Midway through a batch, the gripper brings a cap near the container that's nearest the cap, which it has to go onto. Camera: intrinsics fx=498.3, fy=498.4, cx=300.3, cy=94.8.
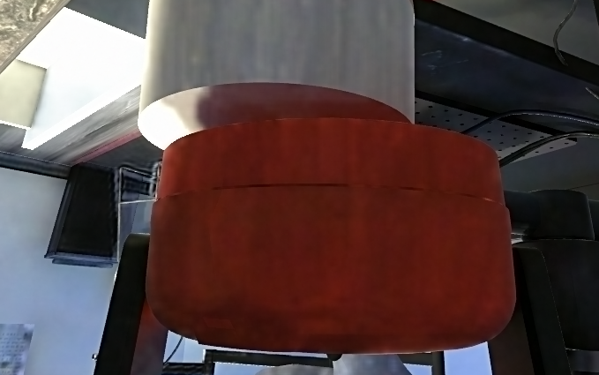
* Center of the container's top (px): x=277, y=140
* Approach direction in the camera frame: [0.03, -0.91, 0.40]
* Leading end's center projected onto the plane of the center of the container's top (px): x=328, y=133
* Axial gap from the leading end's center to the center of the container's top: 0.74 cm
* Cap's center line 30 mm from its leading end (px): x=327, y=308
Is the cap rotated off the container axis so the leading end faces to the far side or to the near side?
Near side
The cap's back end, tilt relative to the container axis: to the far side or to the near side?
Far side
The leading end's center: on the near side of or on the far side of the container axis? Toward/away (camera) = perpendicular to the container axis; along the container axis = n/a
Near side
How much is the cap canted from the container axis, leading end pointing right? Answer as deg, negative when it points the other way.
-1
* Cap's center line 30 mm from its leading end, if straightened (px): x=325, y=308
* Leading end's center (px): x=327, y=164
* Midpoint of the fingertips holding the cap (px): x=328, y=216
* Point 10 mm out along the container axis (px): x=274, y=180
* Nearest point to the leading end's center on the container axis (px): x=275, y=170
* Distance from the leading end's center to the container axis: 1.36 cm
